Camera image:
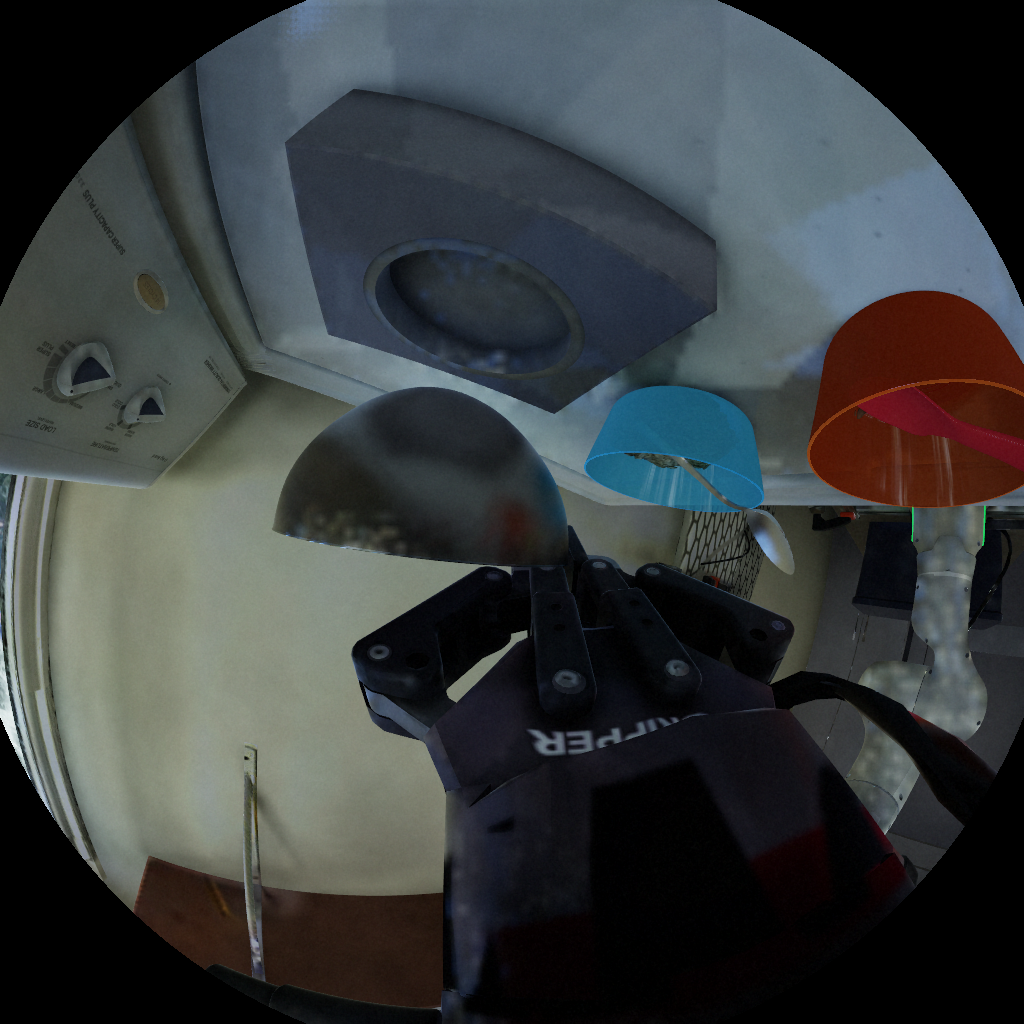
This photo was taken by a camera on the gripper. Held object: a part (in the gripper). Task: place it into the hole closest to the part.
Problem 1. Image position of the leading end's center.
(441, 401)
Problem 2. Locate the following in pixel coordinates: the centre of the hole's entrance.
(469, 322)
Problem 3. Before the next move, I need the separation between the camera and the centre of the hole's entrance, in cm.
15.5 cm
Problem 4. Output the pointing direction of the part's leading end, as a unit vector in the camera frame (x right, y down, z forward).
[0.12, -0.99, 0.07]
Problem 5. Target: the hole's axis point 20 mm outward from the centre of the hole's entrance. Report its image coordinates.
(452, 363)
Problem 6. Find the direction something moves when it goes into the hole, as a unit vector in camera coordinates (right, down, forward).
[0.27, -0.95, 0.12]
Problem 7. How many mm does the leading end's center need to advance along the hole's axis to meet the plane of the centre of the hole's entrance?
25.9 mm
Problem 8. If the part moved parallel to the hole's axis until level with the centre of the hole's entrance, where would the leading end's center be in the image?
(460, 352)
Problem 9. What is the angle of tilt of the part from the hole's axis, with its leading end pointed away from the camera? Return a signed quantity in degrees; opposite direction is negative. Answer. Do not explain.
-0.8
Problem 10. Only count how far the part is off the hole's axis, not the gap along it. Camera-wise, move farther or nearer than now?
Nearer
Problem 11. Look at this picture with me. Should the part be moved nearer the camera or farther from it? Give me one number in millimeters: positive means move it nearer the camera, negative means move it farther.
+27.3 mm
